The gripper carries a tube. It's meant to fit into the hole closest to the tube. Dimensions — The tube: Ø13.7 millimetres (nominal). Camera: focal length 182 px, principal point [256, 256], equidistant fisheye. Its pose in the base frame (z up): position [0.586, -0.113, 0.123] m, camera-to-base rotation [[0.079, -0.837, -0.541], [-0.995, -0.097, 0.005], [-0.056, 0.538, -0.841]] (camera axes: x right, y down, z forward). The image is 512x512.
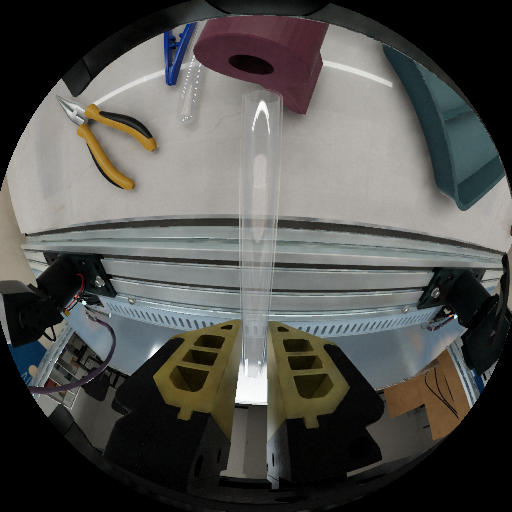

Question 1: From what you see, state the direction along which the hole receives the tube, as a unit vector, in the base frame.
[0.98, -0.20, 0.00]

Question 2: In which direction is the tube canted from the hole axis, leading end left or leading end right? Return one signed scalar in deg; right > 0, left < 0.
-13.1

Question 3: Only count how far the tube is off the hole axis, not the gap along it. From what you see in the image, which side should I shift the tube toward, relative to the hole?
The left

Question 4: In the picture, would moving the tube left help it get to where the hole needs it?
Yes

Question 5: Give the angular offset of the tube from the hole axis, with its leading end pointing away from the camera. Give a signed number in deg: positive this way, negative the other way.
11.1

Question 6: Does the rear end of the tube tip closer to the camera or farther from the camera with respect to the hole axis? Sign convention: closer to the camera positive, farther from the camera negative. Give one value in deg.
11.1

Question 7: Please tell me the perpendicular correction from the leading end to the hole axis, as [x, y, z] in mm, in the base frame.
[1.5, 7.4, 0.4]

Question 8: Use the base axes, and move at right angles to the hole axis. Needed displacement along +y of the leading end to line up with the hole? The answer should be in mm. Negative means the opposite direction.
7

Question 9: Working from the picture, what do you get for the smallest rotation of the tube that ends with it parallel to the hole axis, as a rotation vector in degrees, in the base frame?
[-2, -8, -15]
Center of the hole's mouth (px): [250, 65]
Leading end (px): [262, 96]
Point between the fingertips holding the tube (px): [254, 326]
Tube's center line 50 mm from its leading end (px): [257, 233]
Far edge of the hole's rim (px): [249, 72]
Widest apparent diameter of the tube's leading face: 40 px
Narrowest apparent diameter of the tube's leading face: 16 px
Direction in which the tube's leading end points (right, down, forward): [0.03, -0.91, -0.41]
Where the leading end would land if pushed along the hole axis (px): [272, 70]
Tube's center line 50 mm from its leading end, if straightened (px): [226, 221]
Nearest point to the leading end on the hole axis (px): [241, 92]
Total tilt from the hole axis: 17.1°
